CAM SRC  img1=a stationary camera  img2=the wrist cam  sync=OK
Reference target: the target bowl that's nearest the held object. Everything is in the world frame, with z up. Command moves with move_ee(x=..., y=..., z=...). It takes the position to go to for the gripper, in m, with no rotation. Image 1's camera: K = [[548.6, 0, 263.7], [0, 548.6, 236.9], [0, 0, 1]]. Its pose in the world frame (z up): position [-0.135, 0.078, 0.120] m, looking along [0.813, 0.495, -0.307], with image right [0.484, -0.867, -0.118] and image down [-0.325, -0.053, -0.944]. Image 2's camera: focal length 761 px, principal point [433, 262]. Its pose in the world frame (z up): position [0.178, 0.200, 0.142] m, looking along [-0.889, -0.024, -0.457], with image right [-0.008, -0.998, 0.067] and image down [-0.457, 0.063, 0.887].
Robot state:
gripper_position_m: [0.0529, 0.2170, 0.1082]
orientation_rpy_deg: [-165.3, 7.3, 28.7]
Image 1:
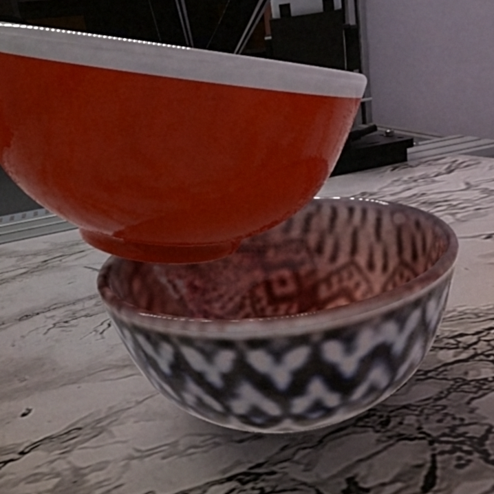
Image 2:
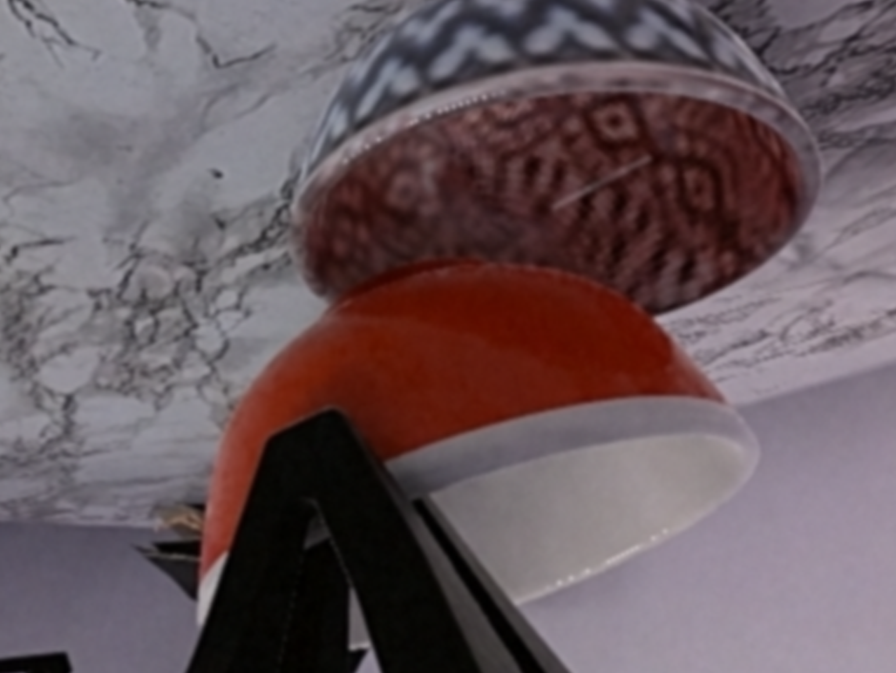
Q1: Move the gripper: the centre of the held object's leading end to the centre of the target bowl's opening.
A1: move_ee(x=0.0728, y=0.1851, z=0.1010)
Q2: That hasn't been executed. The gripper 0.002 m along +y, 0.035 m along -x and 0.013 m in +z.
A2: move_ee(x=0.0179, y=0.2190, z=0.1212)
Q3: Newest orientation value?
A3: [-165.3, 7.3, 28.7]
